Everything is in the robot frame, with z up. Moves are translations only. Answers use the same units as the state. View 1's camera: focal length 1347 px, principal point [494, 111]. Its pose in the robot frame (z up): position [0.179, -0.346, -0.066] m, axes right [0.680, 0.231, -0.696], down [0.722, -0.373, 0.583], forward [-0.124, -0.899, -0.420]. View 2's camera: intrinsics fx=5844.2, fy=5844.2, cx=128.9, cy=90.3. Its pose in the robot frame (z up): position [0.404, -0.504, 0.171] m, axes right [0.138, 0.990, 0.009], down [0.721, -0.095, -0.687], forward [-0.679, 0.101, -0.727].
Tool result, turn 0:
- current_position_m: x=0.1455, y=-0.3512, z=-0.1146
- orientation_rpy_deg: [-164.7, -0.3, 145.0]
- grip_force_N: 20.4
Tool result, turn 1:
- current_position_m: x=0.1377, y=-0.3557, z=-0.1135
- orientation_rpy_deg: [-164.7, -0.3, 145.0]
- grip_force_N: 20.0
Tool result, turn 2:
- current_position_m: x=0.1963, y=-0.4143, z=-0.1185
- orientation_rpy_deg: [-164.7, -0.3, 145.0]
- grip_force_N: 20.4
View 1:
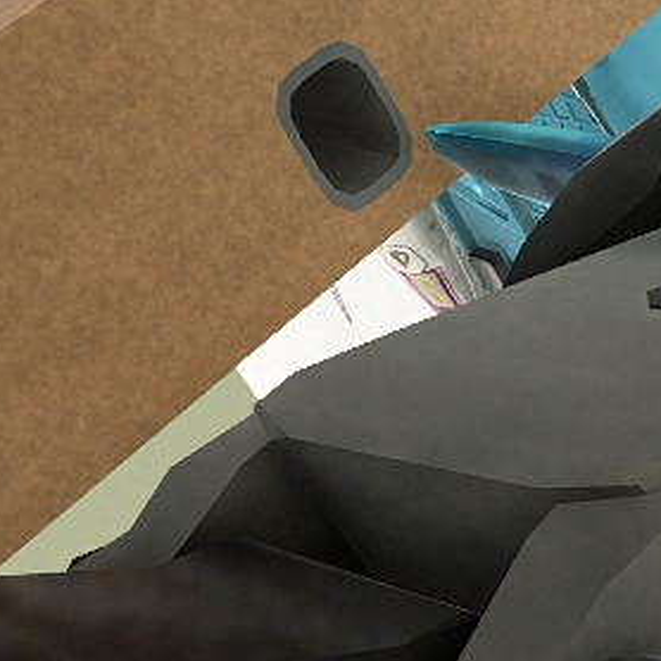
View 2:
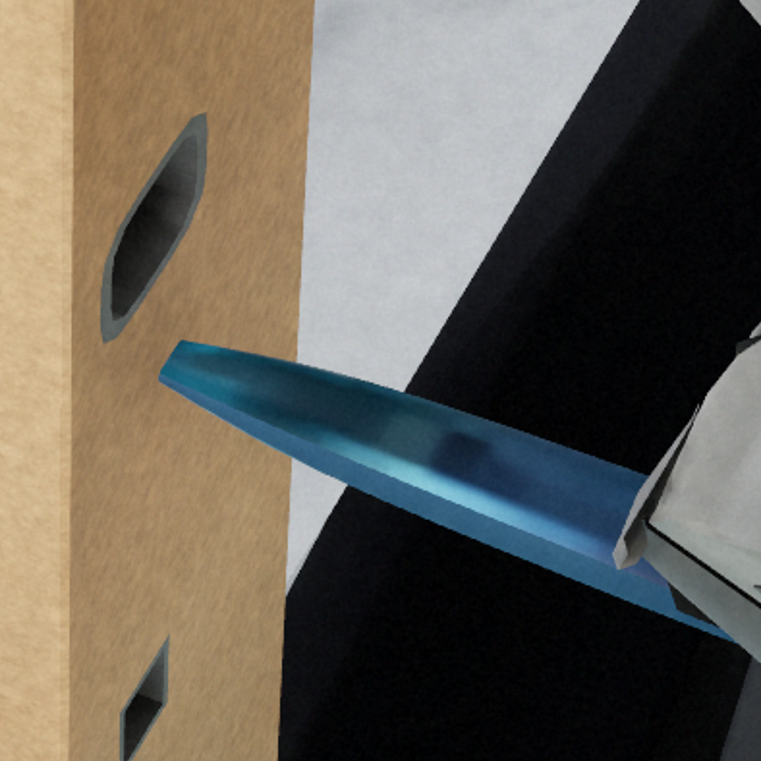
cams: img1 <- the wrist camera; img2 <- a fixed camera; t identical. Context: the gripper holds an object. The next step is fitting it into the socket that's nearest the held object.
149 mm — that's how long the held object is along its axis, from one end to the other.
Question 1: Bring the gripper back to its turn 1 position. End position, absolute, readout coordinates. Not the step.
x=0.1377, y=-0.3557, z=-0.1135
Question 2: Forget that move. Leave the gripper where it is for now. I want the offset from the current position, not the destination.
x=0.0000, y=0.0000, z=0.0000
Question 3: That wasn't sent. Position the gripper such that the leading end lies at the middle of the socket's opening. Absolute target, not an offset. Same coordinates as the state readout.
x=0.1897, y=-0.4144, z=-0.1129
